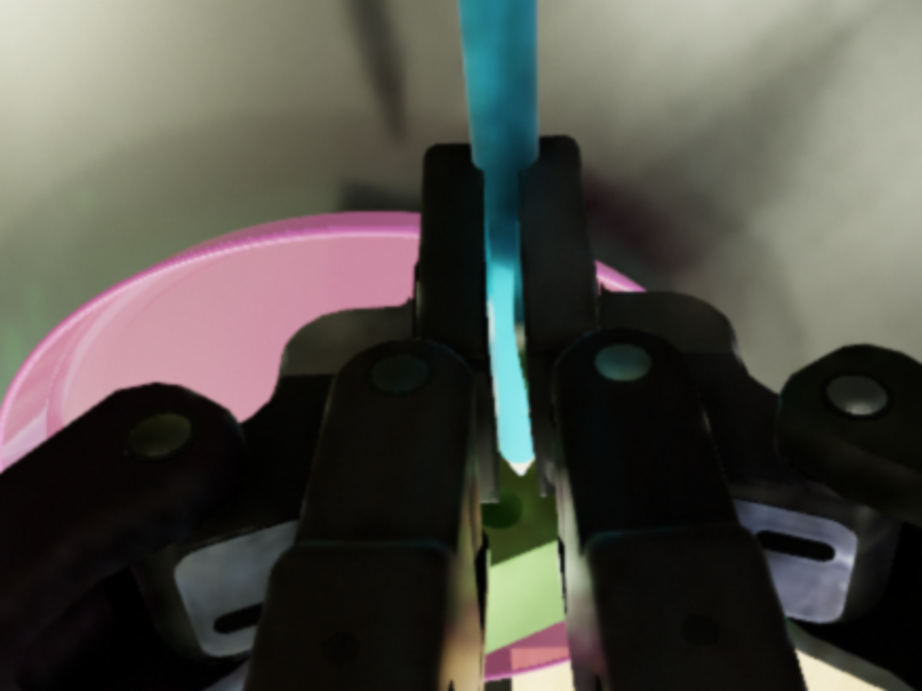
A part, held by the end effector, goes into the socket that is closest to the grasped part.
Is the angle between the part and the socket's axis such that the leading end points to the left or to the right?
Right
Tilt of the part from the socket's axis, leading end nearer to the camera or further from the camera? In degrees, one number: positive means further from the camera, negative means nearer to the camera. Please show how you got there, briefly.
If it were straight, the part would be seen about 38° from end-on
It's seen about 20° from end-on
Its tail end leans 38 - 20 = 18° nearer to the camera, so its leading end points further from the camera
=> +18
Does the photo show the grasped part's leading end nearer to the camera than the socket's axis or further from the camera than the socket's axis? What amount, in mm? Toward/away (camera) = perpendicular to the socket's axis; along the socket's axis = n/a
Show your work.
Leading end at [520, 472], socket at [497, 507]
Gap along the axis ≈ 15.2 mm
Pushed straight in, it lands at [510, 519]
Its miss has a component of 8.7 px nearer to the camera
Scale that way ≈ 4.09 px/mm
Offset = 8.7 / 4.09 = 2.1 mm
=> 2.1 mm nearer
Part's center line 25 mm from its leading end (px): [518, 421]
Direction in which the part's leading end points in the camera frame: [-0.02, 0.39, 0.92]
